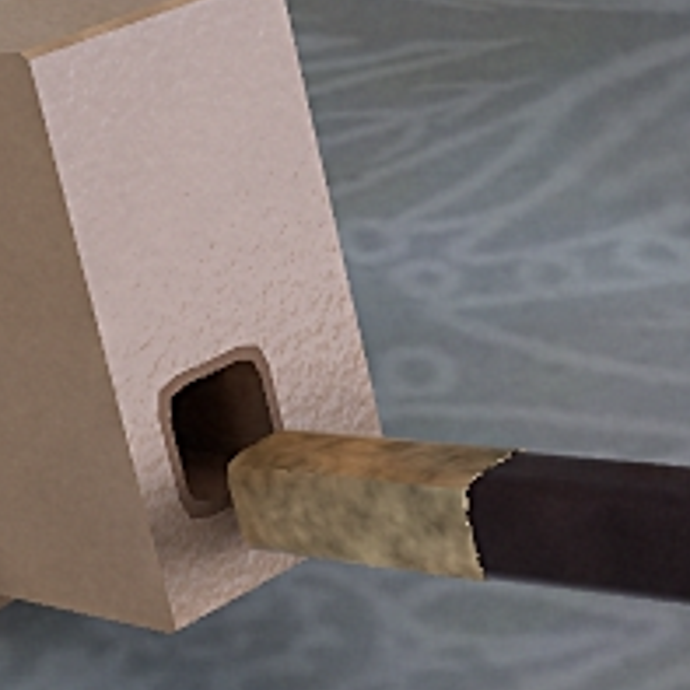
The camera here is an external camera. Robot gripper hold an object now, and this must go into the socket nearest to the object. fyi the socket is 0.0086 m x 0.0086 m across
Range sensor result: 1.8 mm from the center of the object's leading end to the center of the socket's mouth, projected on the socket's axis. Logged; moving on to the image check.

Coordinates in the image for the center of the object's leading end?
(260, 487)
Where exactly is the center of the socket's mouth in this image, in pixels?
(224, 431)
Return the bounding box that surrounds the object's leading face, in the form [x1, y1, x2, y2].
[212, 421, 306, 555]
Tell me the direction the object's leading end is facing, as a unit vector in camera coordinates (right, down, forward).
[-0.68, -0.07, 0.73]
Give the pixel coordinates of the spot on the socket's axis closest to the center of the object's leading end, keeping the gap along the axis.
(242, 433)
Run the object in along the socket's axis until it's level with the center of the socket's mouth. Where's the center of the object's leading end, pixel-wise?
(242, 485)
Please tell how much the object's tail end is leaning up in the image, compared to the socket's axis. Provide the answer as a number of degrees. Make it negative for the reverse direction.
2
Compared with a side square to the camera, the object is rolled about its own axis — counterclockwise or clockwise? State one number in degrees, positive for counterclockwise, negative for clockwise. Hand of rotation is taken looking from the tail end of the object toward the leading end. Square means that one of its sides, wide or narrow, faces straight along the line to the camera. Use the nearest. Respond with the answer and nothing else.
28
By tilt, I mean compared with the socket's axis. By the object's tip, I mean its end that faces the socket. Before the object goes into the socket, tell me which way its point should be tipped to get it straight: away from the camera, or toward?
Away
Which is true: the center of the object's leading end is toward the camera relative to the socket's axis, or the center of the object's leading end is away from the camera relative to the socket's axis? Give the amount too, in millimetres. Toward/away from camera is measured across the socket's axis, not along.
away, 2.3 mm
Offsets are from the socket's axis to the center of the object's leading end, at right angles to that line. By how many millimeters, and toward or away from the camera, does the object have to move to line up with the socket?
2.3 mm toward the camera.
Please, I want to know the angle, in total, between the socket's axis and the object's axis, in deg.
3 degrees
